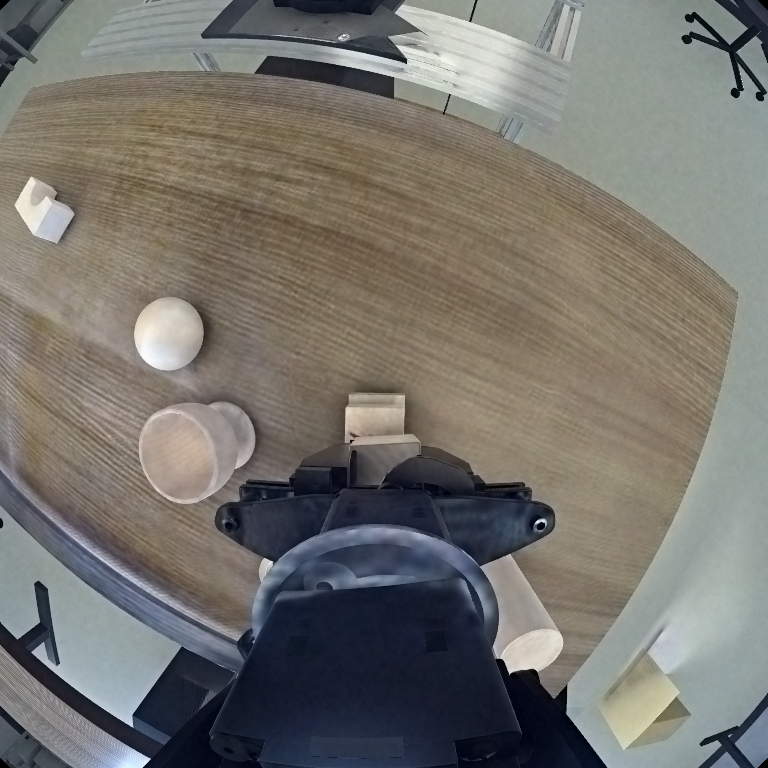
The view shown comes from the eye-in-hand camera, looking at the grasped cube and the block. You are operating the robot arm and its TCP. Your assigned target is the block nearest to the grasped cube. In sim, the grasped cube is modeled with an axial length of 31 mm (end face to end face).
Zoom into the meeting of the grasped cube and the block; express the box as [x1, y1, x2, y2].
[300, 330, 560, 590]
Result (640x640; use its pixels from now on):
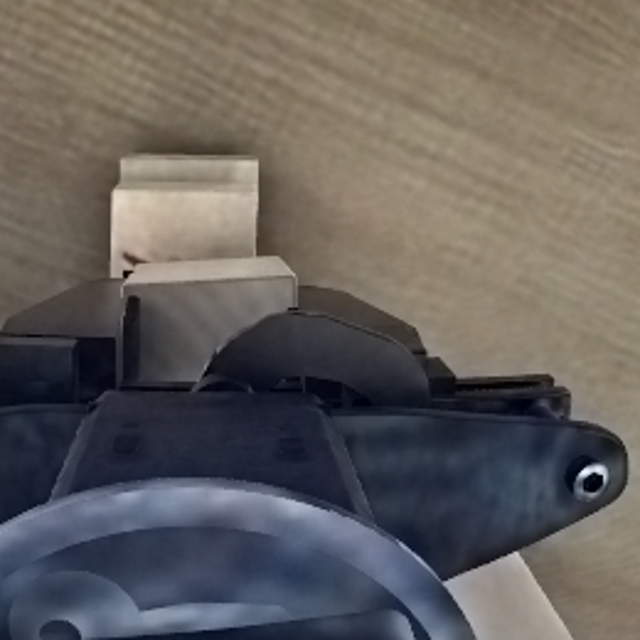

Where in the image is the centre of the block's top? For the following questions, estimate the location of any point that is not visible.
(180, 337)

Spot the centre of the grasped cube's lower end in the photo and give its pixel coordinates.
(208, 333)

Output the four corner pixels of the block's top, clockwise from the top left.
(110, 186), (259, 192), (246, 475), (107, 469)

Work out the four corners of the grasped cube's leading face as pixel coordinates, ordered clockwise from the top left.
(133, 258), (280, 256), (281, 405), (137, 407)

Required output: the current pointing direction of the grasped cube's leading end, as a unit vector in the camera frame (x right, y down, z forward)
[0.01, 0.04, 1.00]

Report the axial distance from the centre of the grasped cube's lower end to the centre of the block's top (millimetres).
3.5 mm

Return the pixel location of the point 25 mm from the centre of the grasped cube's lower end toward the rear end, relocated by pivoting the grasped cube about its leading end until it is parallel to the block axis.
(206, 372)

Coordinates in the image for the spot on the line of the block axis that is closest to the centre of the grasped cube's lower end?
(179, 342)

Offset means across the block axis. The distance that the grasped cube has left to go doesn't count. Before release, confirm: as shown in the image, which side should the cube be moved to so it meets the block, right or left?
Left

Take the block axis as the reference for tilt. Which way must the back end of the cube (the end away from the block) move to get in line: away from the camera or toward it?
Away from the camera

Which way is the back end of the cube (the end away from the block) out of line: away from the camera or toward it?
Toward it

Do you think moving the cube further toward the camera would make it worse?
Yes

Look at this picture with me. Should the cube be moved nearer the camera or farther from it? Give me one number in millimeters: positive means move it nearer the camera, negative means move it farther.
-2.4 mm

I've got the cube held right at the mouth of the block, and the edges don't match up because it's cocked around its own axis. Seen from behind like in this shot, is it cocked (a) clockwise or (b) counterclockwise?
b
